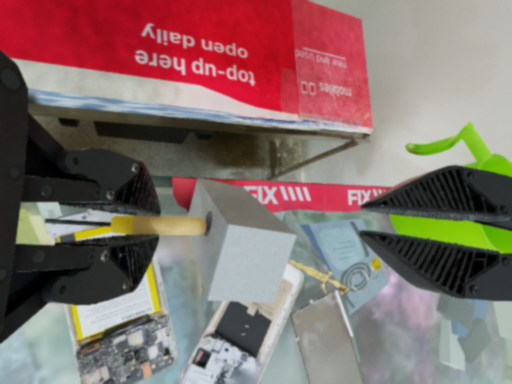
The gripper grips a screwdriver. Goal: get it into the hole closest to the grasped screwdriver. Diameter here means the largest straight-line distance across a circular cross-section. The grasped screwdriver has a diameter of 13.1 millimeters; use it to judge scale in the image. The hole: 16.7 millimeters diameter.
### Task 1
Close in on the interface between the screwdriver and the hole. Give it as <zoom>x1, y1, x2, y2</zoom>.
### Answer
<zoom>140, 160, 240, 260</zoom>
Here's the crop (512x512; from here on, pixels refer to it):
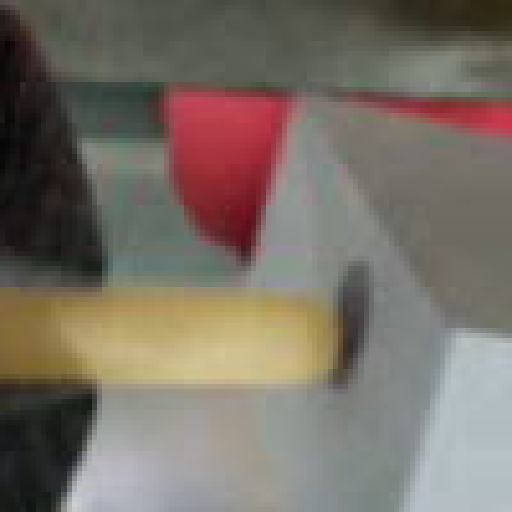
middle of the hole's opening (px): (347,325)
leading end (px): (328,338)
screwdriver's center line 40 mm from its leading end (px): (37,333)
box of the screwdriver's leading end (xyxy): [317, 301, 340, 376]
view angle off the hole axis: 74.7°
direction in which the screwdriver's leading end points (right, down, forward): [0.88, 0.07, 0.47]
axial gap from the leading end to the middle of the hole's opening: 2 mm
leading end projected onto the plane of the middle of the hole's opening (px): (342,340)
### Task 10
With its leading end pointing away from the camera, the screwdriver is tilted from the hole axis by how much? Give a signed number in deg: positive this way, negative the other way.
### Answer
3.2
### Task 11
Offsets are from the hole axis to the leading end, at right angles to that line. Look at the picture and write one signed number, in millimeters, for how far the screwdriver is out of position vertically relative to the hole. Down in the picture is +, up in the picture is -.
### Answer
+2 mm
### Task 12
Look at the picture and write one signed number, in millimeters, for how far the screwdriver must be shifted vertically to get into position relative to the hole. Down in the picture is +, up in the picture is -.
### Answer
-2 mm
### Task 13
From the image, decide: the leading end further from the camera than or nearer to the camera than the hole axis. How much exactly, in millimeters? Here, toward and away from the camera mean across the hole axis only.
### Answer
Can't tell exactly from this view: probably between 4 mm nearer and 8 mm further. A closer look or another angle would help.
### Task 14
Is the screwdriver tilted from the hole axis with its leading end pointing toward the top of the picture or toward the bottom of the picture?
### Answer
up
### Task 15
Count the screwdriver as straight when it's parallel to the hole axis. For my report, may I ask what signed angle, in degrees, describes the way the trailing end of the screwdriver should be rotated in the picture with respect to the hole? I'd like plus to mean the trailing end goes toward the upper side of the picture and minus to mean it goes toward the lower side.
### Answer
+6.9°
